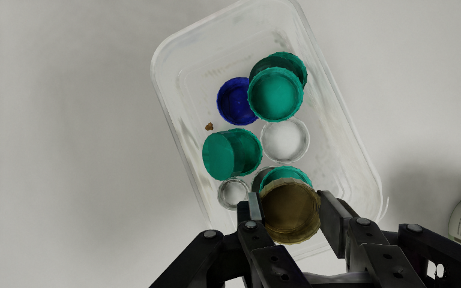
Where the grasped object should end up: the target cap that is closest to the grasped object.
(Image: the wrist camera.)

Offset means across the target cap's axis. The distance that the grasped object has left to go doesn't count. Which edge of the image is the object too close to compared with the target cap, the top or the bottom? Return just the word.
bottom
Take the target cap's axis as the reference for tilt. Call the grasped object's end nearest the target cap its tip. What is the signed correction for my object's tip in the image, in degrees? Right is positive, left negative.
7°
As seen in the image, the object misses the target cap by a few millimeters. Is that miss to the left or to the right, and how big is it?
To the left, 2 mm
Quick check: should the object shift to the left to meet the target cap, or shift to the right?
It should shift to the right.
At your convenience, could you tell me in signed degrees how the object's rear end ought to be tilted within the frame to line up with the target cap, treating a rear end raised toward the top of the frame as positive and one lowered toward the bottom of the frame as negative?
+14°
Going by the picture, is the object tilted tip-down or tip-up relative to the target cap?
tip-up
